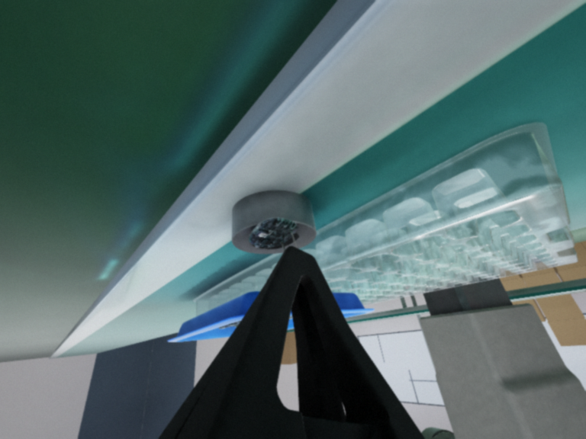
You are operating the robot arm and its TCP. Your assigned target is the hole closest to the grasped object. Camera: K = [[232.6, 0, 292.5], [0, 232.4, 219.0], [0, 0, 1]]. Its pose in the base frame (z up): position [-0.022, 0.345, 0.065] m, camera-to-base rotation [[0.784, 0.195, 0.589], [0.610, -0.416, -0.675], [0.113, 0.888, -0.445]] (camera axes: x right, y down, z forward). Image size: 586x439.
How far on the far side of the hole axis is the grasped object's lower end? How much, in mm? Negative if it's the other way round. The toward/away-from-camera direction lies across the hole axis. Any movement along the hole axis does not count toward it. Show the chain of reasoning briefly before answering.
Leading end at (272, 232), hole at (275, 240)
Gap along the axis ≈ 2.0 mm
Pushed straight in, it lands at (272, 228)
Its miss has a component of 11.7 px towards the camera
Scale that way ≈ 0.76 px/mm
Offset = 11.7 / 0.76 = 15.4 mm
=> -15.4
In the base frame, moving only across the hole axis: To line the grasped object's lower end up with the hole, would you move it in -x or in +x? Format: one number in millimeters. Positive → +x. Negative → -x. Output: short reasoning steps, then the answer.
Move right ≈ 0.7 mm, along [0.81, 0.58, 0.00]
Move away from the camera ≈ 15.3 mm, along [0.58, -0.81, 0.00]
x: 0.7 × 0.81 + 15.3 × 0.58 = 9.4 mm
=> 9.4
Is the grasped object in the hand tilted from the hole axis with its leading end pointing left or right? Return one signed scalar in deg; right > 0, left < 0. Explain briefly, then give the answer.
Leading end at (272, 232)
10 mm back along its center line: (276, 250)
If it were straight, that would be at (274, 252)
The difference has a component of 1.9 px right
At about 2.19 px/mm, that's 1.9 / 2.19 = 0.9 mm
Its tail end leans asin(0.9 / 10) = 5° that way, so its leading end points left
=> -5
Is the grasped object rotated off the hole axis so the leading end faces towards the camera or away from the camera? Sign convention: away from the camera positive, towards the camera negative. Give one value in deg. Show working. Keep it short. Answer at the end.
If it were straight, the grasped object would be seen about 66° from end-on
It's seen about 58° from end-on
Its tail end leans 66 - 58 = 8° towards the camera, so its leading end points away from the camera
=> 8
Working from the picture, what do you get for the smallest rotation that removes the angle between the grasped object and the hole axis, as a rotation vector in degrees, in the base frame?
[10, 1, 0]
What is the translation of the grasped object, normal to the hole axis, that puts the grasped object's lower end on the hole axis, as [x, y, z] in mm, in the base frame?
[9.5, -12.1, 0.0]
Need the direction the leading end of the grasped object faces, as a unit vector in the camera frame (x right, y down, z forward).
[-0.20, -0.80, 0.56]
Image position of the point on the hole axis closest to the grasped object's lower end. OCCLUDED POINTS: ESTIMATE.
(275, 243)
